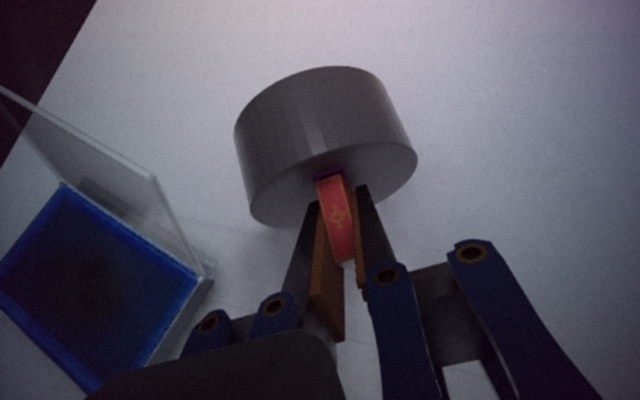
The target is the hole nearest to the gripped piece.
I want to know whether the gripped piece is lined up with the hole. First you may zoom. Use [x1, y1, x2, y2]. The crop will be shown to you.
[260, 110, 410, 260]
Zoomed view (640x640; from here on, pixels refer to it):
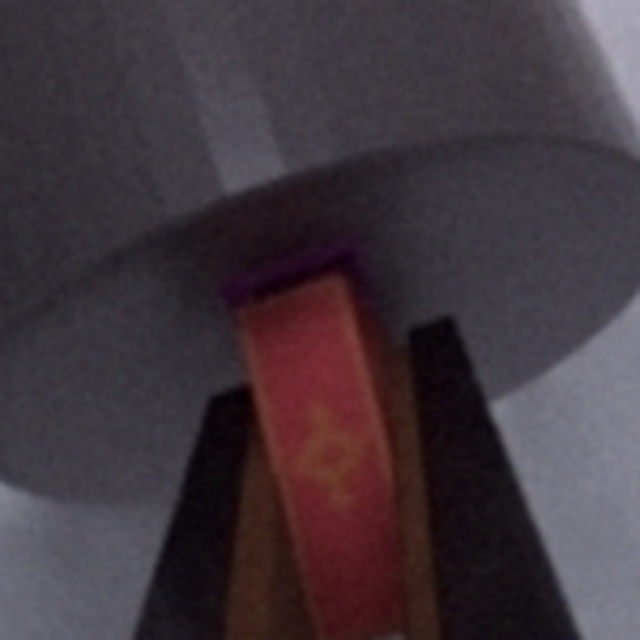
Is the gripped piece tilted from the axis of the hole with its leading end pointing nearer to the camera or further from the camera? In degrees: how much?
Further, 0.8°
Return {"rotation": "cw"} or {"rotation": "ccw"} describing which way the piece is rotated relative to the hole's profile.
{"rotation": "ccw"}
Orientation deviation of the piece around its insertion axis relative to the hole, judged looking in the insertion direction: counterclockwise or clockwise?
counterclockwise
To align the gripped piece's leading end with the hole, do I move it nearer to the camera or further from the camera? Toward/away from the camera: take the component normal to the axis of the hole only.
Further
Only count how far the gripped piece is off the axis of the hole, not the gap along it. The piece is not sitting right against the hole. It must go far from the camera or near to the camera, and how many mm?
Far from the camera, by 3.9 mm.
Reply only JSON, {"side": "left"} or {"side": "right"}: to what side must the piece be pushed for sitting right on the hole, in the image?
{"side": "left"}
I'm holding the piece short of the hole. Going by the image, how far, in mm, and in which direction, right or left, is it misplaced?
2.2 mm, right
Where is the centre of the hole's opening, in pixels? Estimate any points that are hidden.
x=323, y=358
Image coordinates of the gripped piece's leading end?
x=349, y=366
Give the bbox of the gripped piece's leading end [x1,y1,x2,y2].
[232, 269, 440, 439]
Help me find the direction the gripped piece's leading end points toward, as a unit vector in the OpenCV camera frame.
[-0.22, -0.90, 0.38]
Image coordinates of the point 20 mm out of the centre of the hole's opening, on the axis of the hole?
x=384, y=534
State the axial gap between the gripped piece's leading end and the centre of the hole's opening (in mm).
3.3 mm
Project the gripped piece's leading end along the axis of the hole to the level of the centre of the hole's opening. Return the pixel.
x=339, y=338
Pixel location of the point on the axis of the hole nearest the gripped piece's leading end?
x=333, y=386
